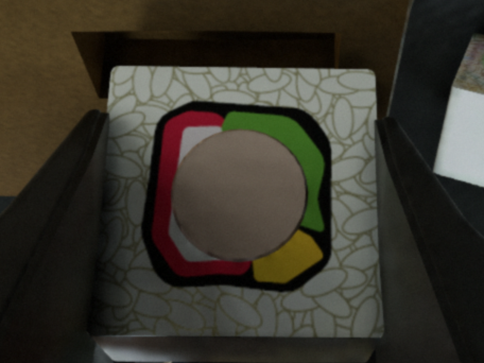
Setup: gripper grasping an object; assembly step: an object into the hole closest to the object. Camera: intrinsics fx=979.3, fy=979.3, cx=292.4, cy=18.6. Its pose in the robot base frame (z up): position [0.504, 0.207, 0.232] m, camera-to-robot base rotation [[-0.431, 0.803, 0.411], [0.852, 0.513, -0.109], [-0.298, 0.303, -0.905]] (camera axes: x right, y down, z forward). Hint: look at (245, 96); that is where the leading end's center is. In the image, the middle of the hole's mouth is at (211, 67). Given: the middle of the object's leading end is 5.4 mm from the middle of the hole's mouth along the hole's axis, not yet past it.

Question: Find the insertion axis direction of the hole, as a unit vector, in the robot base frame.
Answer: [-0.50, -0.49, -0.71]
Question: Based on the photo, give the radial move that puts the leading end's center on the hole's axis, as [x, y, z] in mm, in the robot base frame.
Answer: [3.3, -4.3, 0.7]
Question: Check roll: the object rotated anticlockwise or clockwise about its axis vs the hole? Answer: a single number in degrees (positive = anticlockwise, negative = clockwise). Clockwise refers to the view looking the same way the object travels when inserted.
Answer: -1.5
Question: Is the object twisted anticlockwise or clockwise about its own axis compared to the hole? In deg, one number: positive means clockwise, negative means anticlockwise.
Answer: 1.5
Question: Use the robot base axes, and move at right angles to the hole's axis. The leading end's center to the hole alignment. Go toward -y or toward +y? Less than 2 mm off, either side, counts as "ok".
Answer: -y
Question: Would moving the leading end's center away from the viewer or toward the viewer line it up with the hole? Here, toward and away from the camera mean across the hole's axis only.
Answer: Away
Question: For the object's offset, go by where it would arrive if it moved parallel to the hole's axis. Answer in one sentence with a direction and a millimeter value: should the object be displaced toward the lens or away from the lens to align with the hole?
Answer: It should be displaced 1.8 mm away from the lens.
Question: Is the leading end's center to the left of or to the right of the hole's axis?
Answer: Right
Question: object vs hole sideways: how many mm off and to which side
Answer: 5.2 mm, right
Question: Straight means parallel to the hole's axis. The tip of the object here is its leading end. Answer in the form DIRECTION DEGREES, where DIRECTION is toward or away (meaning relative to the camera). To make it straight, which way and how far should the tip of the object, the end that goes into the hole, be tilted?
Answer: away 1.8
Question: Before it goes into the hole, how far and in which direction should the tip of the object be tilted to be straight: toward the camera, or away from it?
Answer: 1.8° away from the camera
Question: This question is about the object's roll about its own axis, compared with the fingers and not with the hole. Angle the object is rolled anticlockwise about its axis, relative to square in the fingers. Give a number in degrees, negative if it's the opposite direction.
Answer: 1.4
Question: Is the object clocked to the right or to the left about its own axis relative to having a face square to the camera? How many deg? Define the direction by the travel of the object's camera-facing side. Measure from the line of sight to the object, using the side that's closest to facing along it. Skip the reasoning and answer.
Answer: Left, 1.8°
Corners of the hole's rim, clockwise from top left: (70, 30), (341, 31), (335, 100), (99, 99)
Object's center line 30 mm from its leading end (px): (239, 302)
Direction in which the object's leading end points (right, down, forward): [0.00, -0.89, 0.46]
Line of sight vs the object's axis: 67.2°
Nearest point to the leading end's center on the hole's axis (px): (210, 100)
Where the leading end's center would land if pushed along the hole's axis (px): (246, 64)
